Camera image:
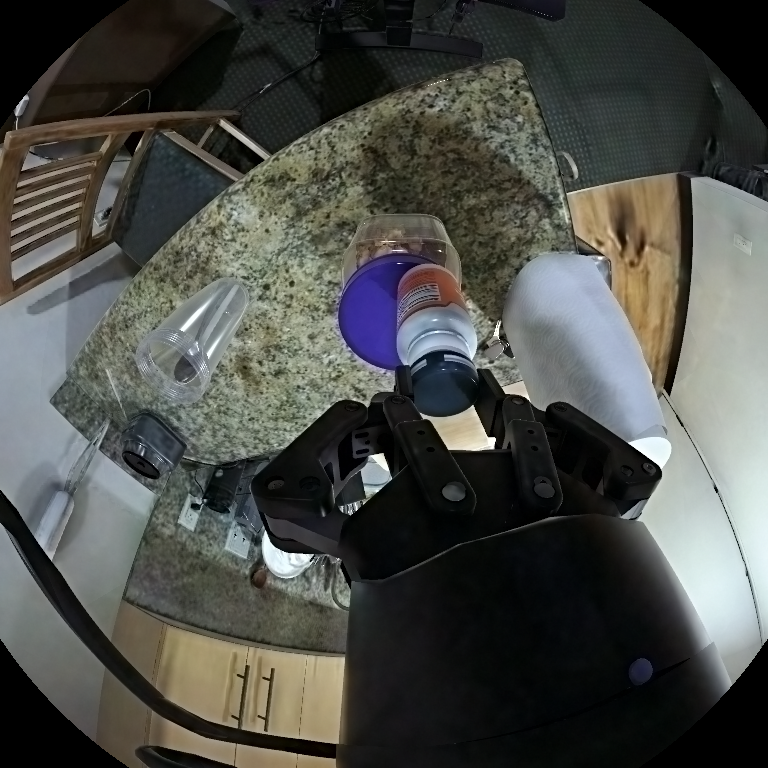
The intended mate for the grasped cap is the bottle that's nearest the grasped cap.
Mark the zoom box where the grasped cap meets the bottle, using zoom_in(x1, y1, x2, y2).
zoom_in(370, 310, 500, 440)
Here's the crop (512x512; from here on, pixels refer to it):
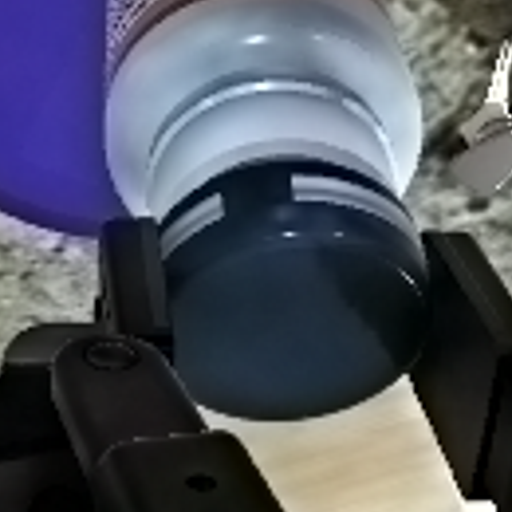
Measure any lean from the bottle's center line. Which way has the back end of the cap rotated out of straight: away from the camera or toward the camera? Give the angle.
Away from the camera, 5°
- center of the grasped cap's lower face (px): [282, 263]
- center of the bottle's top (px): [279, 242]
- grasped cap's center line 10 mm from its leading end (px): [290, 316]
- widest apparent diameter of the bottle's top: 255 px
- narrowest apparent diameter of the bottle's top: 193 px
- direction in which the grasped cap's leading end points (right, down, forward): [0.02, -0.73, 0.68]
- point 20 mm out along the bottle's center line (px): [293, 342]
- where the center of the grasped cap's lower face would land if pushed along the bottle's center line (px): [279, 242]
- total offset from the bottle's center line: 0.0000 m
